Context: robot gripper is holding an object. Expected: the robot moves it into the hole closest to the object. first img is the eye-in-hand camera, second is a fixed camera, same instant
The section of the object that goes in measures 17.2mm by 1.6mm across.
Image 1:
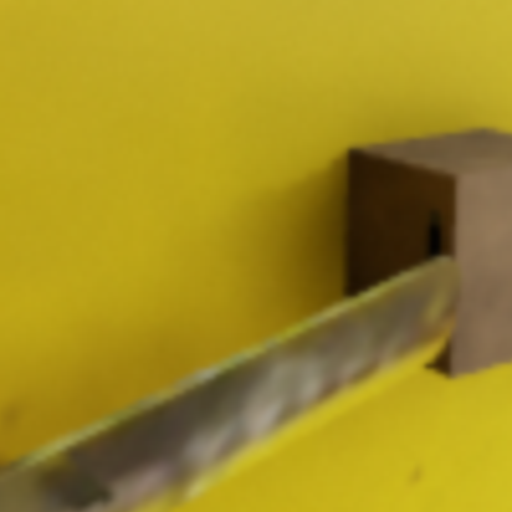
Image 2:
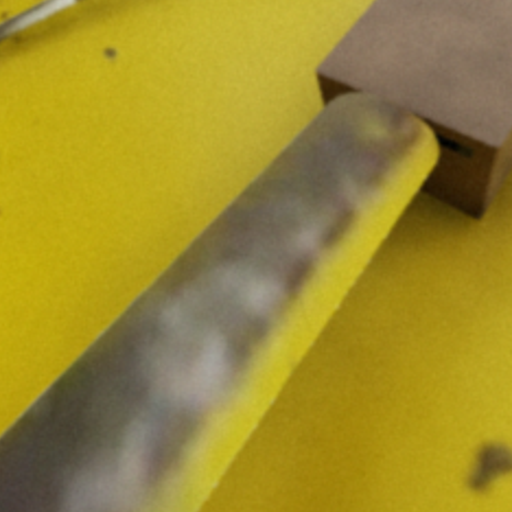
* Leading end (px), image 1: [454, 299]
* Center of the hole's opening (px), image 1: [433, 282]
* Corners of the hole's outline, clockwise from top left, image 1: [429, 223], [440, 226], [437, 341], [426, 337]
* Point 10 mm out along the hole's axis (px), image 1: [383, 293]
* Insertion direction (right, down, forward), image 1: [0.75, -0.14, 0.65]
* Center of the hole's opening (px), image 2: [403, 123]
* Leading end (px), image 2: [398, 109]
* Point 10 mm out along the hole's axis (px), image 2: [370, 168]
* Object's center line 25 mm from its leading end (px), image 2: [305, 218]
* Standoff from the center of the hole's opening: 2.2 mm
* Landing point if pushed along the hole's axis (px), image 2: [405, 99]
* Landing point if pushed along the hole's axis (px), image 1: [465, 296]
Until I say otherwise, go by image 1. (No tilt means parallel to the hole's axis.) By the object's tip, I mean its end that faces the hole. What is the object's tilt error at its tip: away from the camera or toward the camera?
The tip is off by 13° away from the camera.
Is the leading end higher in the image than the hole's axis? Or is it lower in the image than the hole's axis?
Lower
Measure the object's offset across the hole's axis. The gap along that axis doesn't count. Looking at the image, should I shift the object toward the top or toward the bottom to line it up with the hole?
Shift it toward the top of the image.
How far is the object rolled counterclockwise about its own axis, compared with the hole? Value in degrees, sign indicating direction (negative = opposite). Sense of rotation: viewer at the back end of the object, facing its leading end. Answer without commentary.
-11
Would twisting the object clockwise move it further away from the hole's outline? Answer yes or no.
Yes
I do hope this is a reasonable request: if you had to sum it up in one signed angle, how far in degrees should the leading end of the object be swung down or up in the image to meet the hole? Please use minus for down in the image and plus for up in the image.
-8°
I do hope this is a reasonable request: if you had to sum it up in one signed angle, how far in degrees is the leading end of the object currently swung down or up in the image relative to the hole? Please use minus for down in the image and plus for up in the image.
+8°
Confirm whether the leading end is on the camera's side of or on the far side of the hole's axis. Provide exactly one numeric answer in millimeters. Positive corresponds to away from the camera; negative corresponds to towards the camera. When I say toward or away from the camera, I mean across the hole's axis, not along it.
-6.4
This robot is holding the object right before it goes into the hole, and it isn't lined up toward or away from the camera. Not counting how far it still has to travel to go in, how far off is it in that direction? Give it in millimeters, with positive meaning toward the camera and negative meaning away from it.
+6.4 mm
